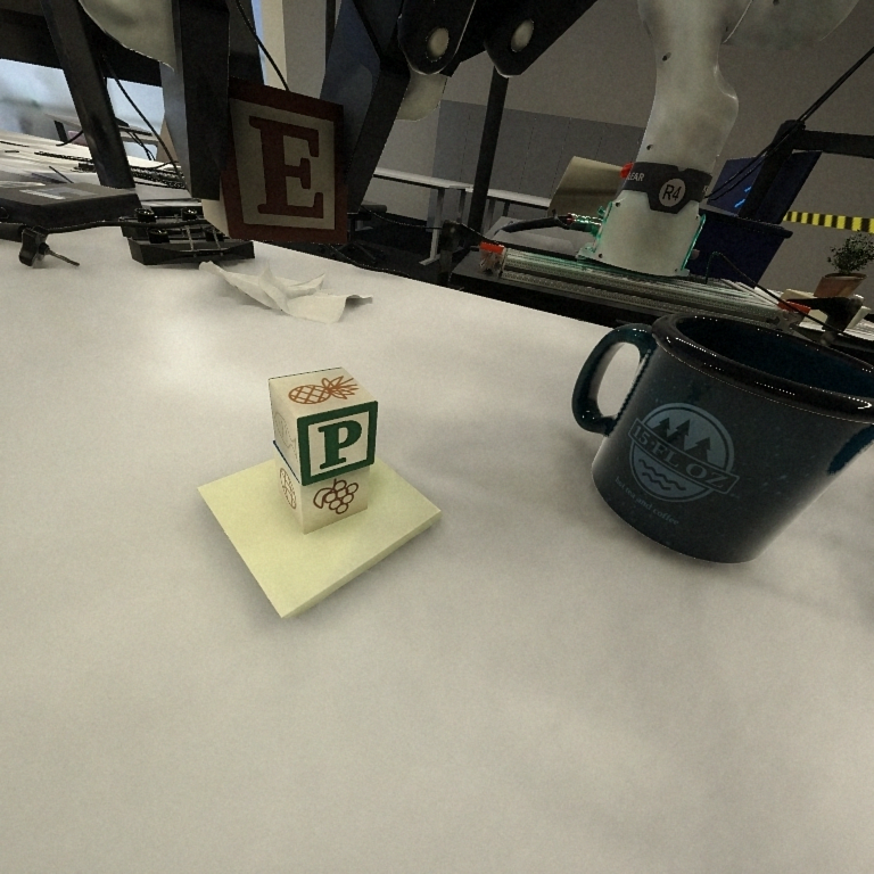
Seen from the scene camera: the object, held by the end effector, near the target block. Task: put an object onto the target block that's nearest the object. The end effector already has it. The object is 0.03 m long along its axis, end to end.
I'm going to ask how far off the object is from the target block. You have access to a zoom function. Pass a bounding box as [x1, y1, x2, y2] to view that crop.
[80, 30, 570, 520]
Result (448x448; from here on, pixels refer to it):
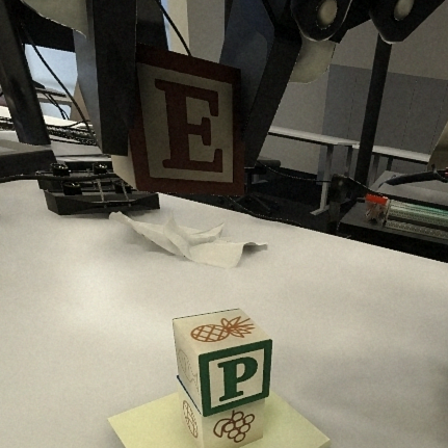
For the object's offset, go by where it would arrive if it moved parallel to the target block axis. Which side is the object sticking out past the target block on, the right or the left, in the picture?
left
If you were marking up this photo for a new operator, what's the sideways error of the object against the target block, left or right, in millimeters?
Left, 12 mm
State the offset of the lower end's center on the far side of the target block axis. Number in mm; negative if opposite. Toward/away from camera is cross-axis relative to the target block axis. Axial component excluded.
0
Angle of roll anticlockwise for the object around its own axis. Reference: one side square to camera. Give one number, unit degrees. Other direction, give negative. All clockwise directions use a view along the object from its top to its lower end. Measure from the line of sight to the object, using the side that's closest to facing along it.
17
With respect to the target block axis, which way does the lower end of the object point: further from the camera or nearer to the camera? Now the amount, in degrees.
Nearer, 1 degree
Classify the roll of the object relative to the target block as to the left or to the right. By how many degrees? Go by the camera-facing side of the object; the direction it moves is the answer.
0 degrees
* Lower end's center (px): (178, 184)
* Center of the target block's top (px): (222, 328)
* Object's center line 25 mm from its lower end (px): (169, 79)
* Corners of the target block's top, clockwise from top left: (171, 318), (240, 307), (273, 339), (198, 356)
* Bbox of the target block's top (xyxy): [171, 307, 273, 356]
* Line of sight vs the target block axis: 61 degrees
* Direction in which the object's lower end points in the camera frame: [-0.14, 0.82, 0.55]
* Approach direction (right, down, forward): [-0.14, 0.81, 0.57]
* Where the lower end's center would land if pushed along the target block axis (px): (190, 329)
